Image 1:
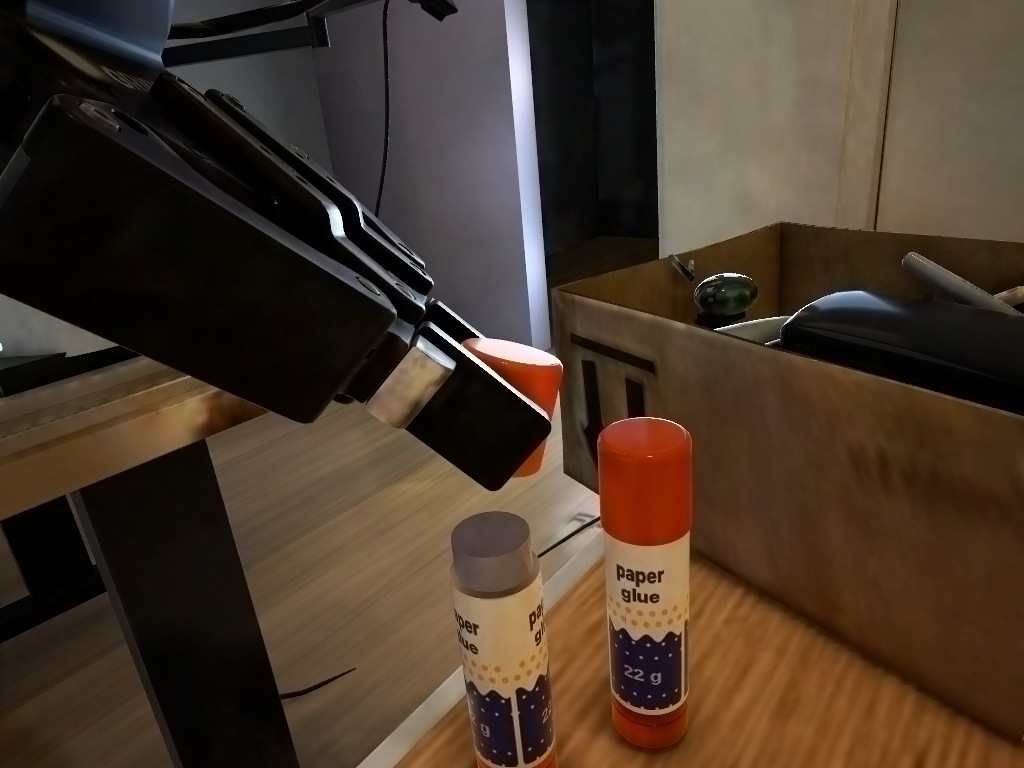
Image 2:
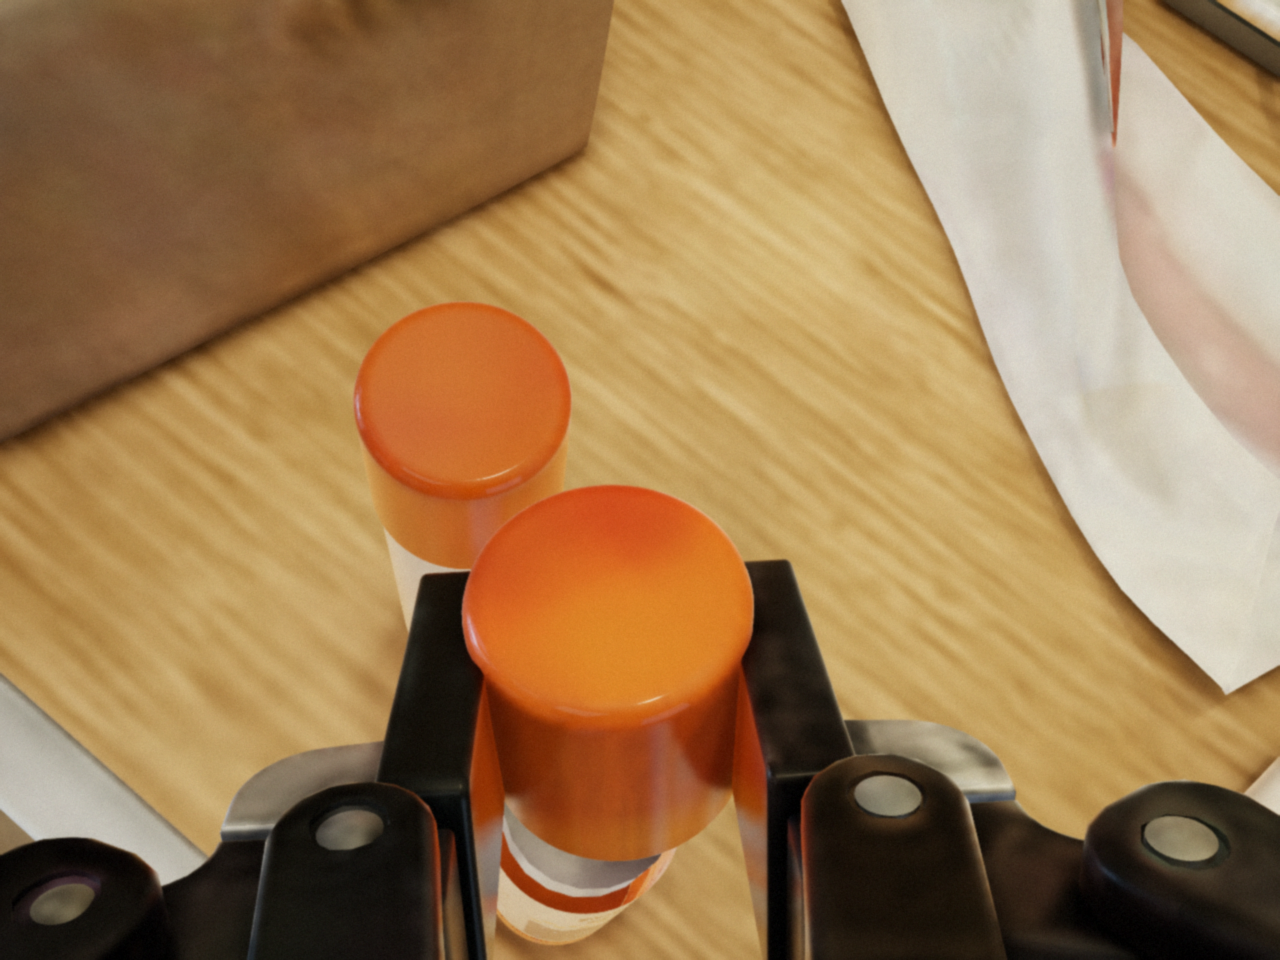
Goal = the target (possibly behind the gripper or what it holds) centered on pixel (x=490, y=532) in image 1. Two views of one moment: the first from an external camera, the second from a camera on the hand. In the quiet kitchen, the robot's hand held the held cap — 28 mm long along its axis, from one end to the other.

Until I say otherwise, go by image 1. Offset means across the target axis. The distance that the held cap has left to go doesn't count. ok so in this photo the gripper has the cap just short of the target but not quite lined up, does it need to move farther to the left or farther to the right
farther to the left
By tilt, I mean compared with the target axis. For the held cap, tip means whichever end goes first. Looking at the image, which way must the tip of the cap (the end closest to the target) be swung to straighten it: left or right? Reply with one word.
right
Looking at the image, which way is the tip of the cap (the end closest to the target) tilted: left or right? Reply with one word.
left
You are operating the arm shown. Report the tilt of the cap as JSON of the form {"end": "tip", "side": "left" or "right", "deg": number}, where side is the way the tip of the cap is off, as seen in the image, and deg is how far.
{"end": "tip", "side": "left", "deg": 18}
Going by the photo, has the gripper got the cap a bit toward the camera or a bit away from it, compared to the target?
A bit toward the camera, 1.1 mm.
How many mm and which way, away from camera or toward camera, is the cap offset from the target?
1.1 mm toward the camera.
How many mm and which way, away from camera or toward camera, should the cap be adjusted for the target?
1.1 mm away from the camera.
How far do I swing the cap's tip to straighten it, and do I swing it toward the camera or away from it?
5°, away from the camera
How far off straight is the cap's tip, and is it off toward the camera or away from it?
5°, toward the camera
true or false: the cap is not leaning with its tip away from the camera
true
